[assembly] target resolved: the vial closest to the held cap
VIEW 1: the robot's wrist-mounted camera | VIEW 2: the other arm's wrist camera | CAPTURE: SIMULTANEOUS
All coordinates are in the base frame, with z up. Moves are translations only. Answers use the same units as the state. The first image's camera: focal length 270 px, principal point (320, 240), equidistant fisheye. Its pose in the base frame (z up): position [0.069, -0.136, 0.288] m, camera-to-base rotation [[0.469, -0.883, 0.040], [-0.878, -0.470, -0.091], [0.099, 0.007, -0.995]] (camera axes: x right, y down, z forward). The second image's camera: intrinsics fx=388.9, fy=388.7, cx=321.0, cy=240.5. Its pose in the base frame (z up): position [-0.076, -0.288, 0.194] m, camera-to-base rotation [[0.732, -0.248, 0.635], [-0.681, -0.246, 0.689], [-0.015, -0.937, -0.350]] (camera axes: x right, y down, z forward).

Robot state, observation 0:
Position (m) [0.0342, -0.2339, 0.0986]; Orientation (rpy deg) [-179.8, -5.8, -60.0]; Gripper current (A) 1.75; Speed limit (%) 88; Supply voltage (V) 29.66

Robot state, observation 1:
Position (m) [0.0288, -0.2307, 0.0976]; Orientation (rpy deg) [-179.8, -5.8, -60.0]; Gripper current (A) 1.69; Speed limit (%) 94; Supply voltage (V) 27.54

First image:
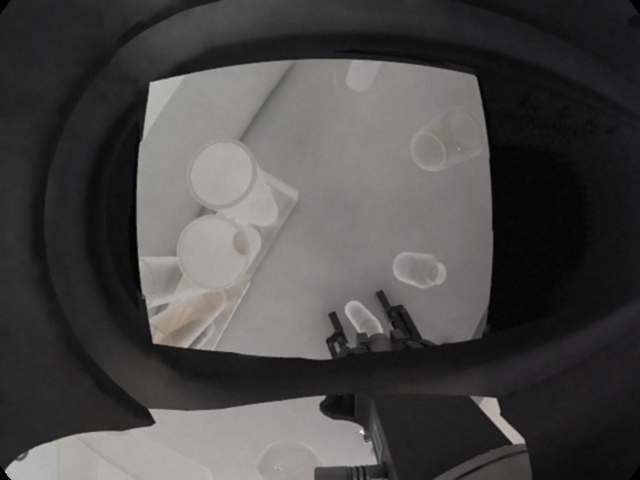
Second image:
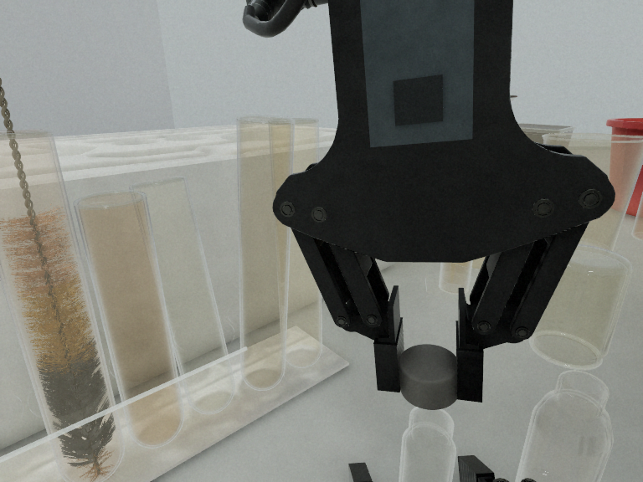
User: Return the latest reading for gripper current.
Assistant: 1.69 A
